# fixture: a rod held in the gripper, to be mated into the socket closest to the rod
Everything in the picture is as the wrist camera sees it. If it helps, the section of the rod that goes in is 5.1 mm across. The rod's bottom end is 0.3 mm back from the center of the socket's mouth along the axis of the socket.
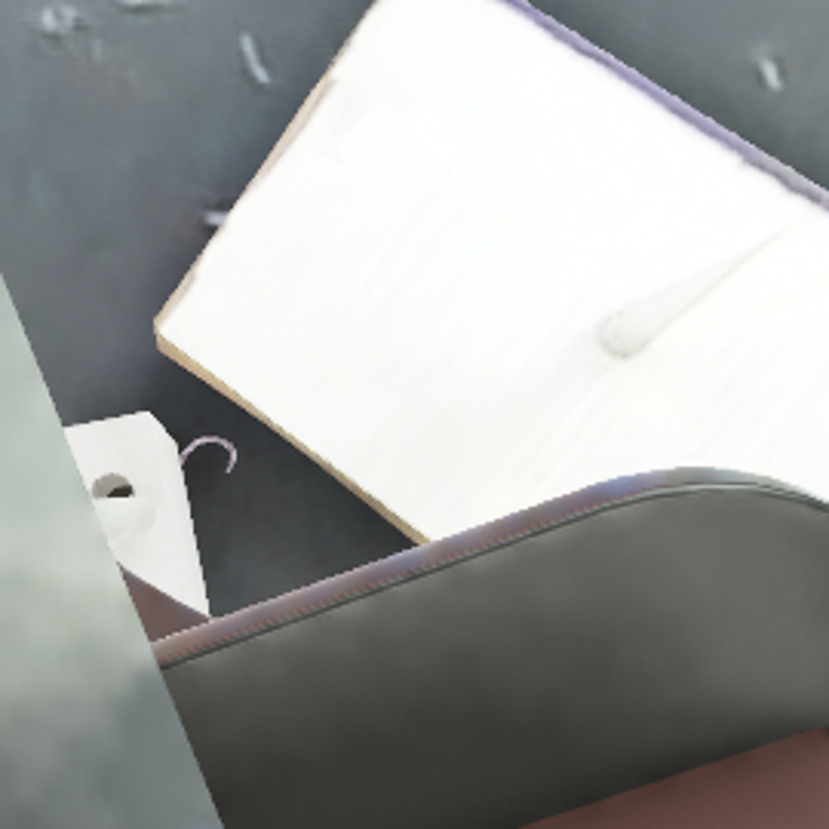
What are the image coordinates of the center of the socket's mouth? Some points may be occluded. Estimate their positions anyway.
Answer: x=111, y=496
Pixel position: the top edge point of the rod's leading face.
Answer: x=137, y=496
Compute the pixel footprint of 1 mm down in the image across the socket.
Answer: 7.3
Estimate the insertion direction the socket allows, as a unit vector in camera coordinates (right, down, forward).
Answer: [0.24, 0.09, 0.97]
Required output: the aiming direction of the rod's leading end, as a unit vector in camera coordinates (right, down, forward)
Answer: [0.21, -0.02, 0.98]
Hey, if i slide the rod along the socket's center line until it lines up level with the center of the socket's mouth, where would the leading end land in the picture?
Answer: x=138, y=515
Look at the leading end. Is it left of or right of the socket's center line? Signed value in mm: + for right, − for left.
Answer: +4
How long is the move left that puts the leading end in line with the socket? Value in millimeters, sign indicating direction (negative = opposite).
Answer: +4
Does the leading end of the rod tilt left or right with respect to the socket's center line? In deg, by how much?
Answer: 2 deg left
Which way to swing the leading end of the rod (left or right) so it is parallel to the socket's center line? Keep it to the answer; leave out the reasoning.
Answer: Right
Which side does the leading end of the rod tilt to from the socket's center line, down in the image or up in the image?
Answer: Up
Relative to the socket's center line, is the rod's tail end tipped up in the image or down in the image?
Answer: Down
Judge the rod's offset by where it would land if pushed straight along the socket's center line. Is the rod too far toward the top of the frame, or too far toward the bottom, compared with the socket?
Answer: Too far toward the bottom
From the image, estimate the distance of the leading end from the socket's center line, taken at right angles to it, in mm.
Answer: 4
